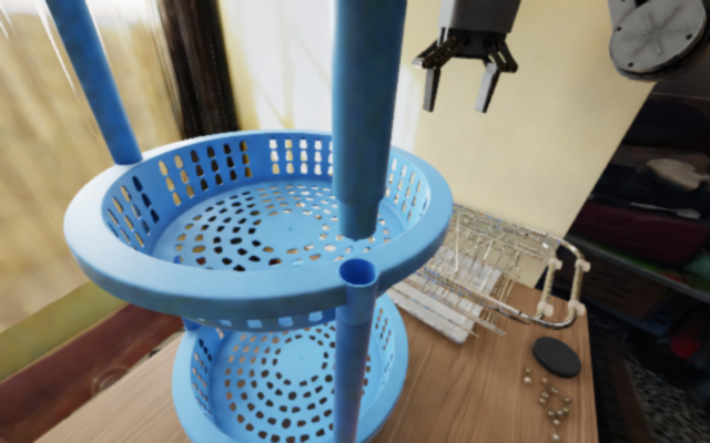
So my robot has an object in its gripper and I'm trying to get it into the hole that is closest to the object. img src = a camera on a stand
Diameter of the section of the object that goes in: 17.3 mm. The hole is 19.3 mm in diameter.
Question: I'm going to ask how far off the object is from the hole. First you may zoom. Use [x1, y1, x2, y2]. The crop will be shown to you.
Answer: [210, 50, 510, 350]
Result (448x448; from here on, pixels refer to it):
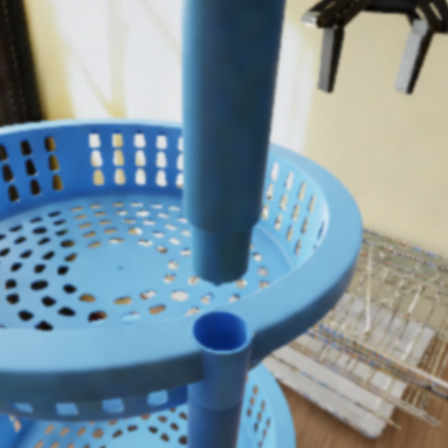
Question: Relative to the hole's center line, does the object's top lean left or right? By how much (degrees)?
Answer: 1° left
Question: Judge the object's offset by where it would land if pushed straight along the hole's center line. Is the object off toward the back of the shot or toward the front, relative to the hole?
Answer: Toward the front
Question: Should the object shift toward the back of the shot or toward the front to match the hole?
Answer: Toward the back
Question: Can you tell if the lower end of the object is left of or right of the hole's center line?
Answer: left
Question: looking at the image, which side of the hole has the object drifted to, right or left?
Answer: left
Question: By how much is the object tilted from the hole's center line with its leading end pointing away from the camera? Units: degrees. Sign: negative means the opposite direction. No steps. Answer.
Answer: 3
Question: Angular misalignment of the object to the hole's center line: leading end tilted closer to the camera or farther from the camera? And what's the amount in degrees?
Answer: 3° farther
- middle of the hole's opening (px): (221, 330)
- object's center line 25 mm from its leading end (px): (223, 191)
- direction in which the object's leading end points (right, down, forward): [-0.04, 0.81, 0.59]
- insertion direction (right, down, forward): [-0.06, 0.84, 0.54]
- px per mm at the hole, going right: 2.9
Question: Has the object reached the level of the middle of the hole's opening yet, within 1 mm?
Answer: no
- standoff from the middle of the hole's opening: 31 mm
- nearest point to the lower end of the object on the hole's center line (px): (227, 257)
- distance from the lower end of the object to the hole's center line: 6 mm
